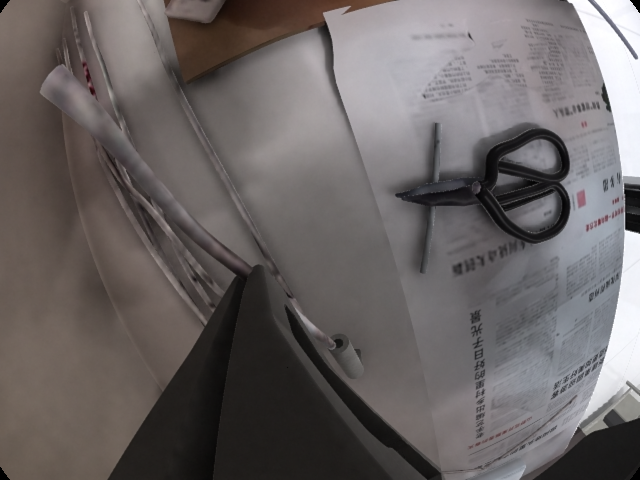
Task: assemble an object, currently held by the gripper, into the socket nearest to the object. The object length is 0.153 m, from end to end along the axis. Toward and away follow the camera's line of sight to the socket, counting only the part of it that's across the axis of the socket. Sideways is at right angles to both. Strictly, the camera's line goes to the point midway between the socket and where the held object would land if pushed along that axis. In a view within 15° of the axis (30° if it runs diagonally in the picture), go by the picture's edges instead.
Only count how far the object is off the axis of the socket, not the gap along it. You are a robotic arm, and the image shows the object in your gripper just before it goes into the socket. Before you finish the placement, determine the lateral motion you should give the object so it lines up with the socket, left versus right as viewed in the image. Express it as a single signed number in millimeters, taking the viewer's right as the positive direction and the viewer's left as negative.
+4 mm

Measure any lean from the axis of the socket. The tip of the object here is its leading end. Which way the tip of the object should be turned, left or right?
It should be turned to the left.

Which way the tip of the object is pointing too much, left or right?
It points too much to the right.

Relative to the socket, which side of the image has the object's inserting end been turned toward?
Right

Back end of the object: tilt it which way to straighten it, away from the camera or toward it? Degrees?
Away from the camera, 10°

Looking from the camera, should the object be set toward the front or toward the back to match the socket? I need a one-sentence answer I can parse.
It should be set toward the back.

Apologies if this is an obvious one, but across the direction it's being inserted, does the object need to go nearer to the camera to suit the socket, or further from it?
further
